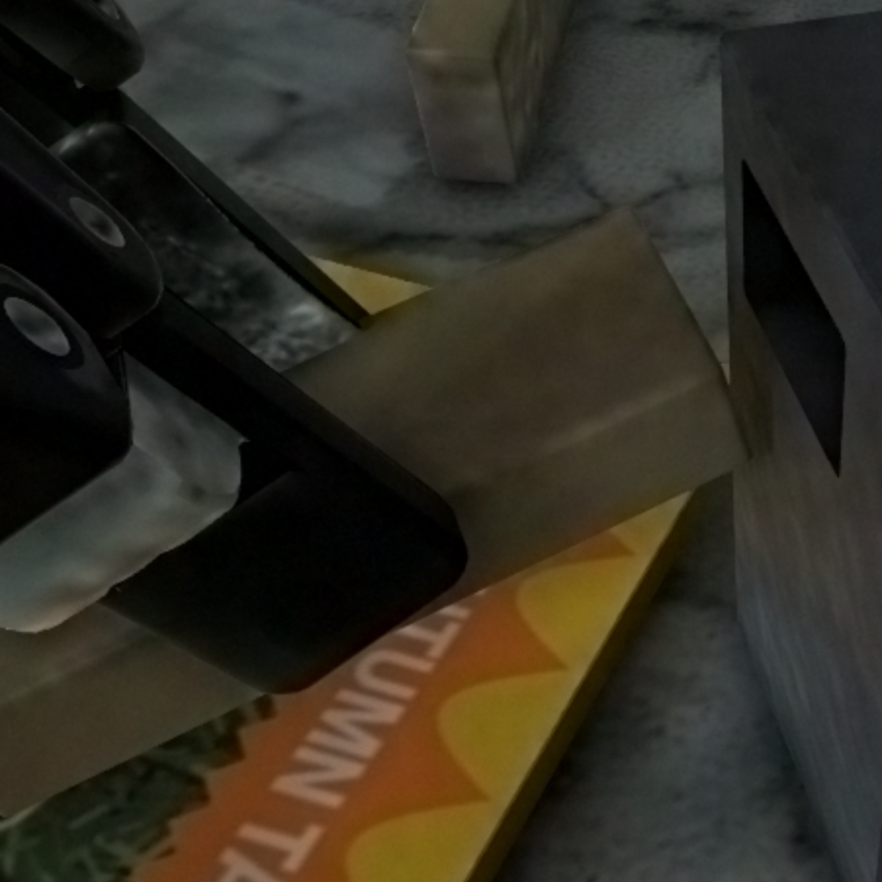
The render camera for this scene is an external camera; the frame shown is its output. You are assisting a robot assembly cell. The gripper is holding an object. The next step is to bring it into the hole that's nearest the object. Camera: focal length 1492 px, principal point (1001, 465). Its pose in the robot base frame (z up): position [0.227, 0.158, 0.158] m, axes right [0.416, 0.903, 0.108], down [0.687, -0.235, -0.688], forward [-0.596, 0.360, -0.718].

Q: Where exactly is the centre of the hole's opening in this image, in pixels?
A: (789, 315)
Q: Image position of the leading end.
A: (693, 330)
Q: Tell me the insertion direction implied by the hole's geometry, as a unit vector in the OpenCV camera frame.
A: [0.90, -0.23, 0.36]
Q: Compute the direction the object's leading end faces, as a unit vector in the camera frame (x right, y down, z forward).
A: [0.88, -0.42, 0.22]
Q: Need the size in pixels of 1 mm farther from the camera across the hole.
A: 2.8
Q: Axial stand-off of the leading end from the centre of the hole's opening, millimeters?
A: 4.7 mm
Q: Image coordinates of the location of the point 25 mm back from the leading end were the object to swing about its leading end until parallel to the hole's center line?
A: (436, 383)
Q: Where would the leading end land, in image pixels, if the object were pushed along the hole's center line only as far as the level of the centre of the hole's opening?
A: (738, 321)
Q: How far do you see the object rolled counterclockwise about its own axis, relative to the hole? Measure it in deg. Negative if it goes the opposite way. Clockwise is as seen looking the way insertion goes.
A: -3.6
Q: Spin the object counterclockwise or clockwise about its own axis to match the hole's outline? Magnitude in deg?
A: 3.6 degrees counterclockwise
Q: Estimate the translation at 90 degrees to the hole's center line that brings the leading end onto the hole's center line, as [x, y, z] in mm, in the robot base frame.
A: [15.5, 0.0, 13.5]
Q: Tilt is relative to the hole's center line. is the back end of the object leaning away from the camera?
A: yes
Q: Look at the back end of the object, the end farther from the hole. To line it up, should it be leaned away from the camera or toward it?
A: Toward it
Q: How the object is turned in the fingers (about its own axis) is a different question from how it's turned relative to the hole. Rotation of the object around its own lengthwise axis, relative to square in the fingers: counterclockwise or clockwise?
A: Clockwise
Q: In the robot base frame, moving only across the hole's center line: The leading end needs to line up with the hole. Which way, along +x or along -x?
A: +x
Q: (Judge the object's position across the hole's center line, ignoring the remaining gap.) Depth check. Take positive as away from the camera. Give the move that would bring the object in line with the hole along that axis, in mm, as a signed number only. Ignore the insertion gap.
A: -20.6
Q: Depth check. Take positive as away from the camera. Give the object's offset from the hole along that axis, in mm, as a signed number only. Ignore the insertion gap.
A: +20.6
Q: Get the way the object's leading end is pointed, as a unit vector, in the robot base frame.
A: [-0.05, 0.97, 0.23]
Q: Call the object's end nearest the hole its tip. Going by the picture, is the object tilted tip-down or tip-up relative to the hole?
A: tip-up
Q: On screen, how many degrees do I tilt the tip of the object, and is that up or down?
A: 11.8°, down
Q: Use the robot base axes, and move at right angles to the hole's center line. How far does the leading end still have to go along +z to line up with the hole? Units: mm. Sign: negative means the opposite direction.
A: 13.5
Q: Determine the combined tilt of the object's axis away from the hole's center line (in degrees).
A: 13.5
